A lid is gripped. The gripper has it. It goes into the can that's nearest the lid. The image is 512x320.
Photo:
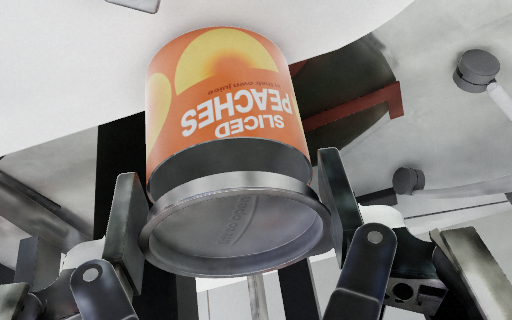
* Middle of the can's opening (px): (231, 185)
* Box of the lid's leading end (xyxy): [146, 171, 320, 256]
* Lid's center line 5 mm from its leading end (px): (236, 232)
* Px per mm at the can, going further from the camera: 1.3
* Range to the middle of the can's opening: 18.7 cm
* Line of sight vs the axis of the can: 59°
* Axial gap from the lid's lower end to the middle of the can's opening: 19.6 mm
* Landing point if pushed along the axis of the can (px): (229, 172)
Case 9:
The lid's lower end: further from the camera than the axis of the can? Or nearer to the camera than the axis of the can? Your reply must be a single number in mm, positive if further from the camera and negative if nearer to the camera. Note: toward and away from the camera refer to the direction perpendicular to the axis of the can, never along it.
-9.0
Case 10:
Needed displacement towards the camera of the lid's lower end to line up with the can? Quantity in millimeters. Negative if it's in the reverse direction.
-9.0
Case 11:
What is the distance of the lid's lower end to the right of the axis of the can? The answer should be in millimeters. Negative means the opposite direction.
0.0
